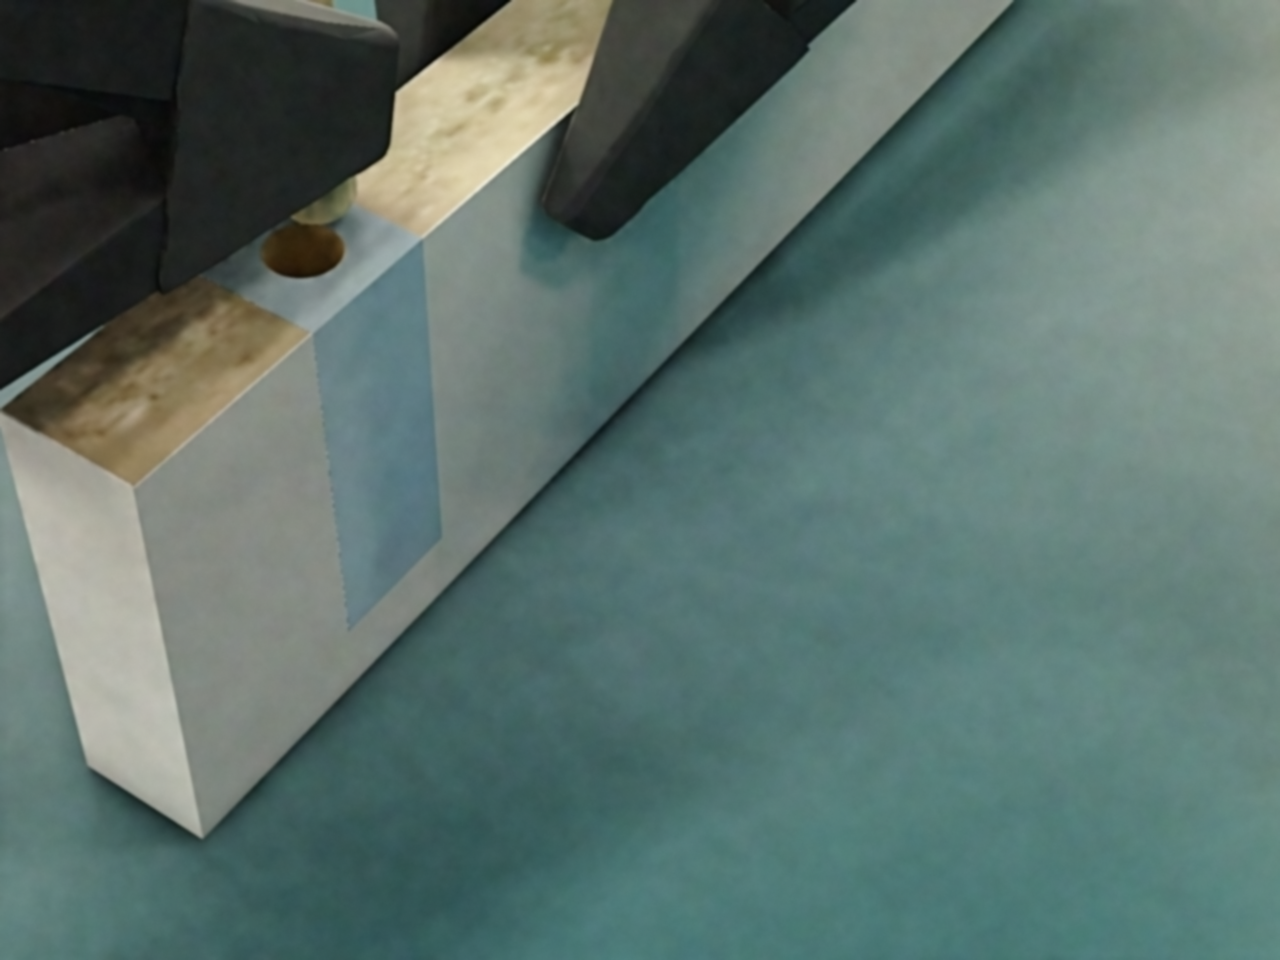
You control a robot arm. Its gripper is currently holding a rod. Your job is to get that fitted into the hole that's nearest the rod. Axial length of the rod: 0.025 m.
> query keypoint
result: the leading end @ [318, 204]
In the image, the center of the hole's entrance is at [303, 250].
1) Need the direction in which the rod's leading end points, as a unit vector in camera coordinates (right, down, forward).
[0.02, 0.72, 0.69]

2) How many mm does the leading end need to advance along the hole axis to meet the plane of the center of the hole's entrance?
1.6 mm

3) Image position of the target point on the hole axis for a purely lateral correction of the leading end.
[302, 238]

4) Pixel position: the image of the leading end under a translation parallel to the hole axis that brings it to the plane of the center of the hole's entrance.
[319, 216]

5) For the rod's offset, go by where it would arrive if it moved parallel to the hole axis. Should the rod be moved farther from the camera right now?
No

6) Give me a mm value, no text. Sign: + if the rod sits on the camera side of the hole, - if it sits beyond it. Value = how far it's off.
-4.9

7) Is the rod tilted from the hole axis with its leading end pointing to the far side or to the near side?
near side

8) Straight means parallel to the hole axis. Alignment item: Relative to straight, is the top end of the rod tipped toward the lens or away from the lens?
The top end is tipped 3° away from the lens.
